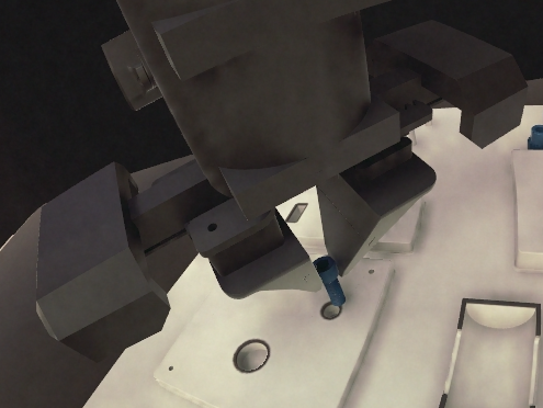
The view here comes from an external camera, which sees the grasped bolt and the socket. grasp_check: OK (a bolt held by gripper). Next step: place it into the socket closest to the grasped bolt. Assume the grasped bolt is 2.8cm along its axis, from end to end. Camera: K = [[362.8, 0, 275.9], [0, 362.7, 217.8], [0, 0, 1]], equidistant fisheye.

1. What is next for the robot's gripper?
Tilt the bolt's rear end 2° right and 5° toward the camera, pivoting on its bottom. Move the bolt 6 mm left and 3 mm toward the camera. Then push it straight in.
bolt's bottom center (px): [338, 301]
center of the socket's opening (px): [331, 310]
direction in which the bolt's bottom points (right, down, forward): [0.39, 0.79, 0.47]
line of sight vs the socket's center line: 40°
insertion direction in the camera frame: [0.34, 0.76, 0.55]
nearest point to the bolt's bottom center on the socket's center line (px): [330, 309]
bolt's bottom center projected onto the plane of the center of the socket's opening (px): [339, 302]
